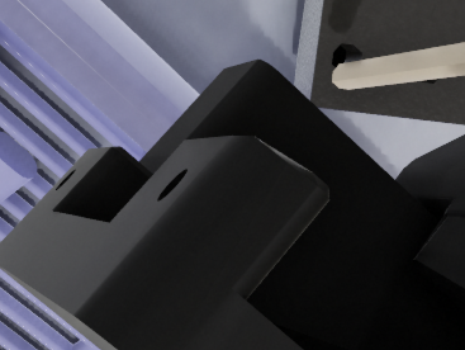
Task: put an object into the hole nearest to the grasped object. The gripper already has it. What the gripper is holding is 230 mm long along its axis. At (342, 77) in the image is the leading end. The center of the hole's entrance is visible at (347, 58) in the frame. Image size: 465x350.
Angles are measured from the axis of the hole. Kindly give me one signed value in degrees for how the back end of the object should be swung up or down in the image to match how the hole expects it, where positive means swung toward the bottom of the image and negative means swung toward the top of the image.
+5°
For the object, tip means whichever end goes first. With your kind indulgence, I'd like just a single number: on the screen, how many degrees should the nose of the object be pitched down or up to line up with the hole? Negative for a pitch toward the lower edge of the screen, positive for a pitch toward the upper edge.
+5°
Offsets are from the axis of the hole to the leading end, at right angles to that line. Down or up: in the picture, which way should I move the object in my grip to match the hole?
up
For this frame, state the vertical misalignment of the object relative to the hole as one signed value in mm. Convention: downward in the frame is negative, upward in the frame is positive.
-4 mm
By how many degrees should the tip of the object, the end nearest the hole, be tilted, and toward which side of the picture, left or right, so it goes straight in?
13° to the right
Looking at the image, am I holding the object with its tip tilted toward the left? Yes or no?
Yes
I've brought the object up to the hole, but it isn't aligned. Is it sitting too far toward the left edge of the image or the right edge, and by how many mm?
The left edge, 3 mm
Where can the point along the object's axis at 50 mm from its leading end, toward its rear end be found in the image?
(425, 64)
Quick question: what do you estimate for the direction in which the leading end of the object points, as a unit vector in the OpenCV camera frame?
[-0.47, 0.07, 0.88]
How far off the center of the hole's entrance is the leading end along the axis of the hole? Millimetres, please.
Can't tell exactly when looking along the axis: probably 0 to 34 mm. A side view would settle it.
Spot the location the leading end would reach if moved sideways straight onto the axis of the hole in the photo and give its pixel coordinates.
(356, 60)
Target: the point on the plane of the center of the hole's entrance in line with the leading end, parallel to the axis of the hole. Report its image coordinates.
(334, 74)
